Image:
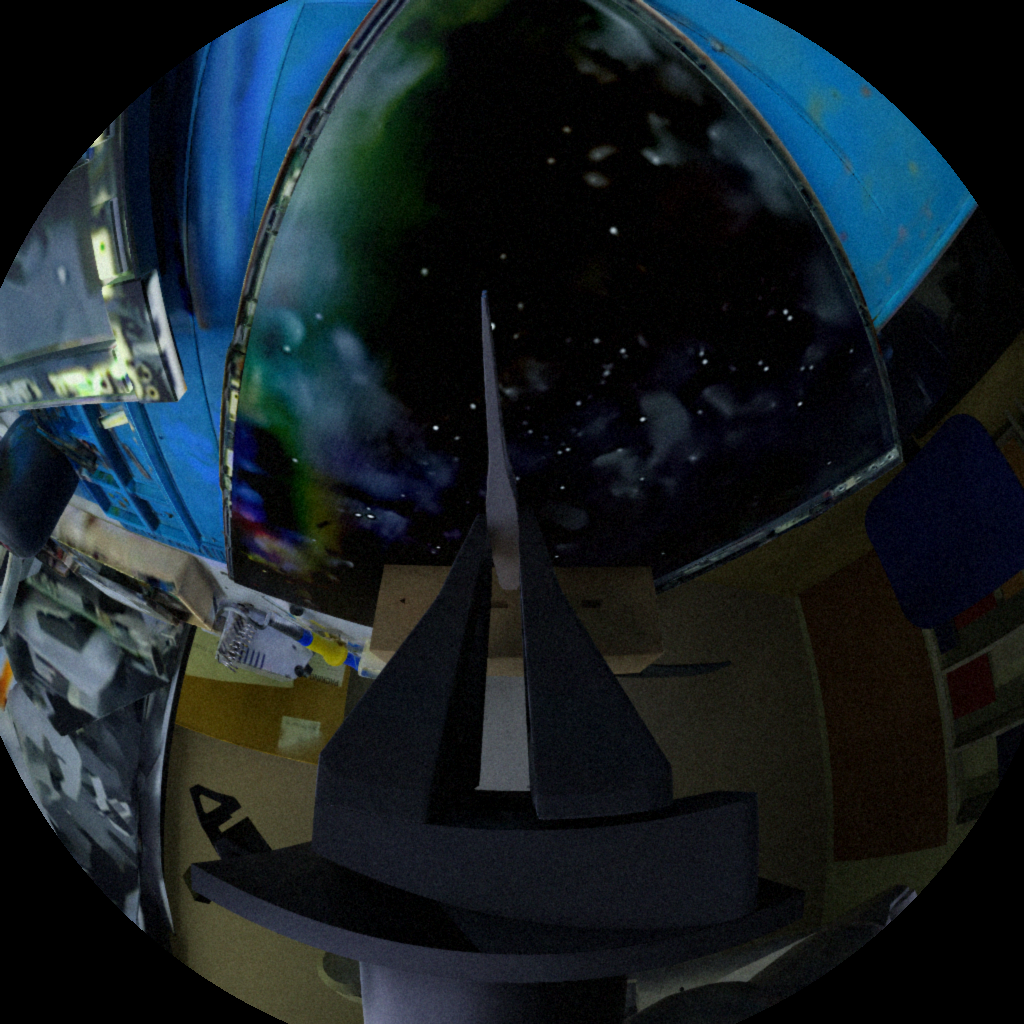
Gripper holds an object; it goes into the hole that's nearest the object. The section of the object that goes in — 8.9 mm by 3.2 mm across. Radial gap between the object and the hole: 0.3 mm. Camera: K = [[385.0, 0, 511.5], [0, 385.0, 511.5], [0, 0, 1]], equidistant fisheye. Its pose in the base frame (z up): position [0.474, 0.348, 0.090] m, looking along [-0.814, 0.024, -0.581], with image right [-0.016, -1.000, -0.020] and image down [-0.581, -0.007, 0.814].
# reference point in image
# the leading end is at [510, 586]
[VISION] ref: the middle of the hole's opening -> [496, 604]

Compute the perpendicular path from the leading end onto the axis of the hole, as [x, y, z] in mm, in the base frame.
[0.0, 5.9, 3.4]
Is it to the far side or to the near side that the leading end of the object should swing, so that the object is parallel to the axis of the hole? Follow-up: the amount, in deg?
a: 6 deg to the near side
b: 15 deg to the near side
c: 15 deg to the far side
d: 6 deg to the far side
a
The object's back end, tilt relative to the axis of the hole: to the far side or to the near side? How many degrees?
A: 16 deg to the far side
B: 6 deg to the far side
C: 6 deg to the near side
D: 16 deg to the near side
C
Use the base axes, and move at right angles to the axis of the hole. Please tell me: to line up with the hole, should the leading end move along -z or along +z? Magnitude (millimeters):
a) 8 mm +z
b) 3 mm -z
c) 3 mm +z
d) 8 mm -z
c
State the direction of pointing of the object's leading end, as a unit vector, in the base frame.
[-0.99, -0.01, -0.10]
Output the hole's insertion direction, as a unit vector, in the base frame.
[-1.00, 0.00, 0.00]
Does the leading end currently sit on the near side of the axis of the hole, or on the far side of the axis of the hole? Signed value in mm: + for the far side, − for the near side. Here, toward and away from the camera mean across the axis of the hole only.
3
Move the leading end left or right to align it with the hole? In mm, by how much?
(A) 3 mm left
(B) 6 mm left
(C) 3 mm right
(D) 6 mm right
B
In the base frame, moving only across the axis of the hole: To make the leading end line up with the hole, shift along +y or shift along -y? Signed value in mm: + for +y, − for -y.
6
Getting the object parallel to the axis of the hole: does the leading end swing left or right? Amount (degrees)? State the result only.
1 deg left
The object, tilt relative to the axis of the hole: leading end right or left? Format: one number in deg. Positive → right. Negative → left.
1
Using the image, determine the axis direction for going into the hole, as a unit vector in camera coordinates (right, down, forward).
[0.02, 0.58, 0.81]
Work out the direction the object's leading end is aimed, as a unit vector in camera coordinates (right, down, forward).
[0.03, 0.49, 0.87]
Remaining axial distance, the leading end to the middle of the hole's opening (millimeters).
10 mm
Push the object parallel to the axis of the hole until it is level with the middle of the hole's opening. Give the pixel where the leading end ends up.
[510, 596]
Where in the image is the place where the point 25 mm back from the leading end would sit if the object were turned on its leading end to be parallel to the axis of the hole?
[508, 557]
